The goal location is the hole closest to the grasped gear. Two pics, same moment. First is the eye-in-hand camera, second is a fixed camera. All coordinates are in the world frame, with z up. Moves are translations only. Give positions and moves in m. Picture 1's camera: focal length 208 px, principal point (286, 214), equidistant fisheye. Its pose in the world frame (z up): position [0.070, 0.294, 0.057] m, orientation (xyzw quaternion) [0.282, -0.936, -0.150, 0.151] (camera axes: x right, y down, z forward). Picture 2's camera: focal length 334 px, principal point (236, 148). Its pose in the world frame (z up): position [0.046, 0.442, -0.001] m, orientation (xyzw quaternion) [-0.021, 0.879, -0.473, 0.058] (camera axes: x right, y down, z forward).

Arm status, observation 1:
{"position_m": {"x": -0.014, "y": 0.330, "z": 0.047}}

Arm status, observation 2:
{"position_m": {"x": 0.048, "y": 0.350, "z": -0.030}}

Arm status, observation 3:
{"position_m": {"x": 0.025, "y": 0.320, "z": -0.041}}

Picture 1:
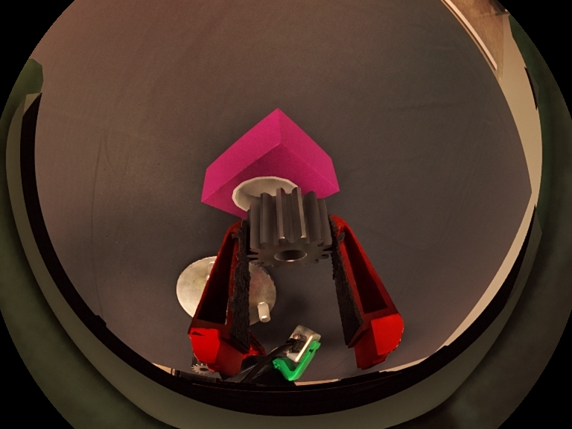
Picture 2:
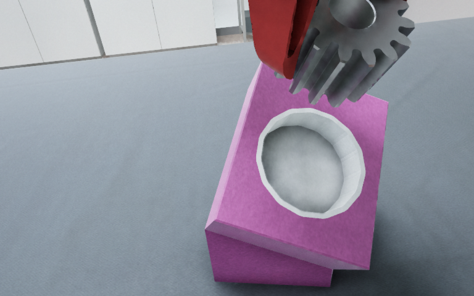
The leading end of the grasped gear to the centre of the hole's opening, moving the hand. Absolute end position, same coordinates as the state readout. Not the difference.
{"x": 0.027, "y": 0.328, "z": -0.083}
